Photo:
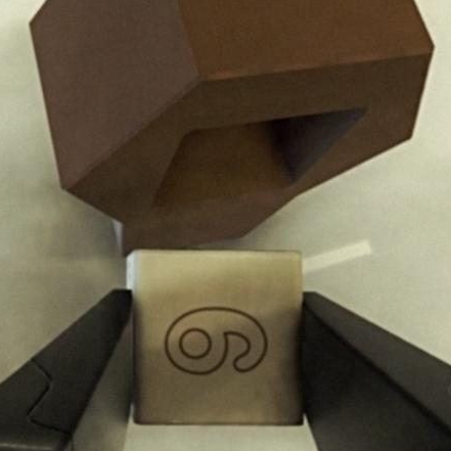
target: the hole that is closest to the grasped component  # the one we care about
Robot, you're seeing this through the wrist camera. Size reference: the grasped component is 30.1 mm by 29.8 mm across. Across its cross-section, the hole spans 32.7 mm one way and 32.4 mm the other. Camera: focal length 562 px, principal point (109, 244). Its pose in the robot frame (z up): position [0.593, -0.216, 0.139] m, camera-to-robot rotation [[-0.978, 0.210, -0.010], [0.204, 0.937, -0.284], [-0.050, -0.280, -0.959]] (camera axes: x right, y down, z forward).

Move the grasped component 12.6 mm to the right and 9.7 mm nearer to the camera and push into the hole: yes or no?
No. Tilt the grasped component's rear end 15 degrees to the right and 9 degrees nearer to the camera, pivoting on its leading end. Roll it 6 degrees clockwise, as seen from its rear end. Then make that move, and push it straight in.
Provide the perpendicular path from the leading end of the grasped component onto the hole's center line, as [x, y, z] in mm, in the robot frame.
[-10.0, 0.0, 12.3]
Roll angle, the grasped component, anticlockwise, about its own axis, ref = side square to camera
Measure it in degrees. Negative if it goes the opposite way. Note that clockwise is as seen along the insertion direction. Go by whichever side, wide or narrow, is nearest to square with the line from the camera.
-10
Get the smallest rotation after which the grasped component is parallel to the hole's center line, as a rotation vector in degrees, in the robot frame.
[12, 0, 13]
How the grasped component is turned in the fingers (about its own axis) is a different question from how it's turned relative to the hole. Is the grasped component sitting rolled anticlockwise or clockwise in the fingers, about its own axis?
clockwise
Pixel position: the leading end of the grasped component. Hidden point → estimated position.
(204, 254)
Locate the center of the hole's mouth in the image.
(247, 163)
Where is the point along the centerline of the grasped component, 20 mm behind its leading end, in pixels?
(204, 354)
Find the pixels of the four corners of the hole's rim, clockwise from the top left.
(184, 131), (373, 105), (291, 186), (148, 209)
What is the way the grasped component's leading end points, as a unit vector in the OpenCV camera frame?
[0.01, -1.00, 0.07]
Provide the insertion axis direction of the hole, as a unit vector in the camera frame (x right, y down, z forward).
[-0.20, -0.94, 0.28]
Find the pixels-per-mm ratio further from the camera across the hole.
1.9
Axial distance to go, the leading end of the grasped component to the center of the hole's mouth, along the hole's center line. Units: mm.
12.3 mm
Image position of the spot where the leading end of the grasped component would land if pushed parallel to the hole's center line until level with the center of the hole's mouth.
(189, 198)
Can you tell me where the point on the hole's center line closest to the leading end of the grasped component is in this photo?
(266, 224)
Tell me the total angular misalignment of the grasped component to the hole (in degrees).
18
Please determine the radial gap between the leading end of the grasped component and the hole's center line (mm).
15.9
